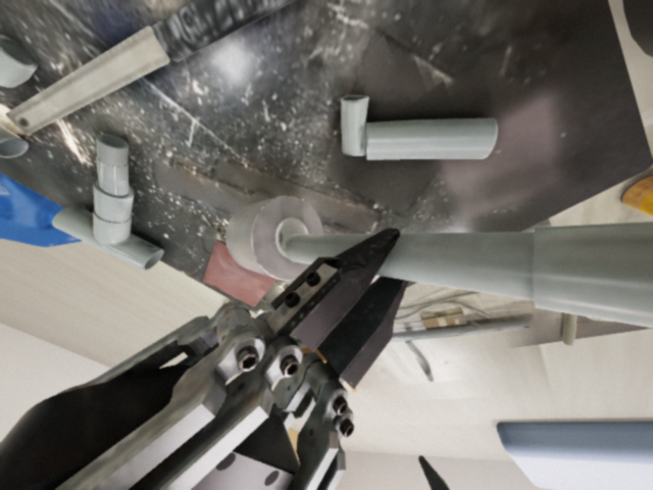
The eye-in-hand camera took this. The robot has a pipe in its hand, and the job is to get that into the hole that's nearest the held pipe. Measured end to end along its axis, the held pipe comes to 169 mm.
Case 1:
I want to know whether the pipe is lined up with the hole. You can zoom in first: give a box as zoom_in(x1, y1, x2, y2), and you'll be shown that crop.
zoom_in(270, 190, 380, 300)
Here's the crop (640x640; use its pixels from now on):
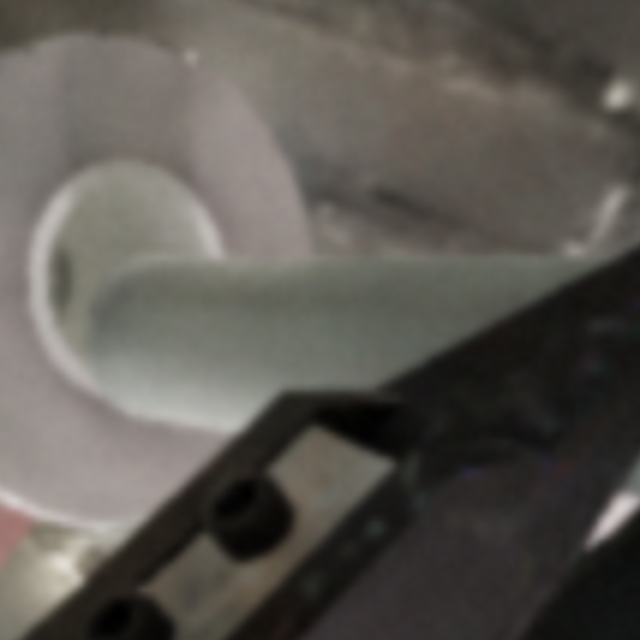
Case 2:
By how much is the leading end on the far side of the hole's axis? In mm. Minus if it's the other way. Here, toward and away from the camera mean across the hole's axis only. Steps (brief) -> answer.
Leading end at [147, 337], hole at [132, 282]
Gap along the axis ≈ 2.2 mm
Pushed straight in, it lands at [138, 336]
Its miss has a component of 8.6 px to the far side
Scale that way ≈ 6.32 px/mm
Offset = 8.6 / 6.32 = 1.4 mm
So: 1.4
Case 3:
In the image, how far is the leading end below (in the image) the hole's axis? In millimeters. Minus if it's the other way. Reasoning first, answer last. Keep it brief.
Leading end at [147, 337], hole at [132, 282]
Gap along the axis ≈ 2.2 mm
Pushed straight in, it lands at [138, 336]
Its miss has a component of 53.7 px toward the bottom of the picture
Scale that way ≈ 7.45 px/mm
Offset = 53.7 / 7.45 = 7.2 mm
So: 7.2
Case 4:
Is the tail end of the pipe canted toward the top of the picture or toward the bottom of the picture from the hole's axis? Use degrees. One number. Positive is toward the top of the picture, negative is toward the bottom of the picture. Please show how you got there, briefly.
Leading end at [147, 337]
30 mm back along its center line: [296, 347]
If it were straight, that would be at [298, 350]
The difference has a component of 2.9 px toward the top of the picture
At about 8.73 px/mm, that's 2.9 / 8.73 = 0.3 mm
Its tail end leans asin(0.3 / 30) = 1° that way, so its leading end points toward the bottom of the picture
So: 1
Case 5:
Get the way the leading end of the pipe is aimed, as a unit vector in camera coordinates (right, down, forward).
[-0.68, -0.03, 0.74]
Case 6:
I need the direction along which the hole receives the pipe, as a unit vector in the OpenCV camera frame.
[-0.68, -0.04, 0.73]
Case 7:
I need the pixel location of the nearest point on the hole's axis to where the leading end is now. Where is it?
[142, 282]
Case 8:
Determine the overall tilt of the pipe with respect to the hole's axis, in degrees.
1°
